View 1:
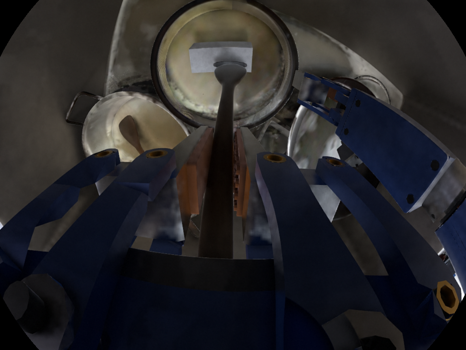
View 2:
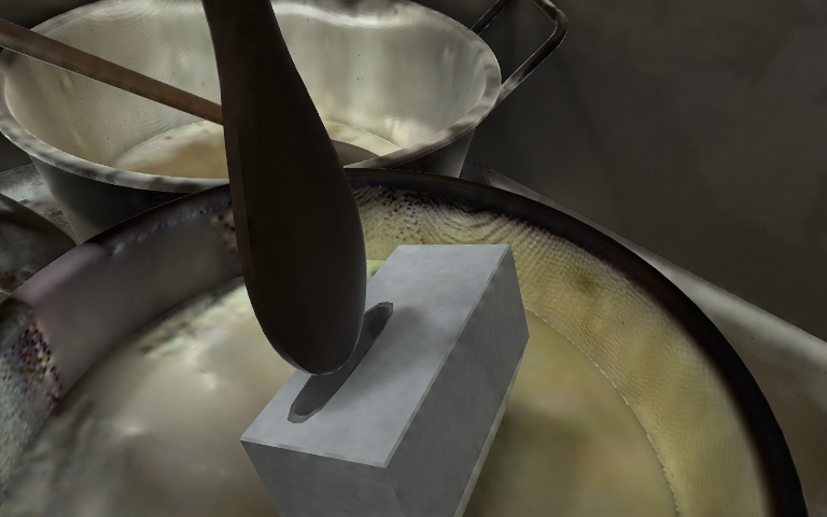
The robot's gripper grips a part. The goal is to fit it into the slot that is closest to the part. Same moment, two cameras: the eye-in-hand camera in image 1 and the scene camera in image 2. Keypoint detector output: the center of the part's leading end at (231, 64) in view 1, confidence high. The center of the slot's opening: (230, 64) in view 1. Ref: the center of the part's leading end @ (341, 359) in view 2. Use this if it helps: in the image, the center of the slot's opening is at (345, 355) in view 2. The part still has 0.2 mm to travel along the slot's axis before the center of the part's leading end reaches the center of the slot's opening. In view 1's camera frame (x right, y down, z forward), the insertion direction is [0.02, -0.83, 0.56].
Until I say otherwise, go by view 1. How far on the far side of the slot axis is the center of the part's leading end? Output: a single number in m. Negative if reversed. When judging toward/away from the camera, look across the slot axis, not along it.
0.0000
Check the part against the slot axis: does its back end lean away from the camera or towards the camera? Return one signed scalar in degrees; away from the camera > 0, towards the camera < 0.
-5
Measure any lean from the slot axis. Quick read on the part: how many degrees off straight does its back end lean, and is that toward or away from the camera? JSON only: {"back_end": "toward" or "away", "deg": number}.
{"back_end": "toward", "deg": 5}
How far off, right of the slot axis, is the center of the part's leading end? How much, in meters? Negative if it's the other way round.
+0.0016
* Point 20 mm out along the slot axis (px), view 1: (229, 70)
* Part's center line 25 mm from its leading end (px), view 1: (230, 70)
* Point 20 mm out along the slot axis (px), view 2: (318, 286)
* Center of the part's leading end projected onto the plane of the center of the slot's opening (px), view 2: (342, 359)
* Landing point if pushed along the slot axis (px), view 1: (231, 64)
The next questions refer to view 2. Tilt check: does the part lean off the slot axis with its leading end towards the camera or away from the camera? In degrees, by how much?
3° away
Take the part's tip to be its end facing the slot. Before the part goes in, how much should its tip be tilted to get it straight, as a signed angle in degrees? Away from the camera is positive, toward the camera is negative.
-3°
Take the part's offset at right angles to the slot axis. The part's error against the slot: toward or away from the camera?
Toward
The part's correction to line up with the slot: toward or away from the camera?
Away
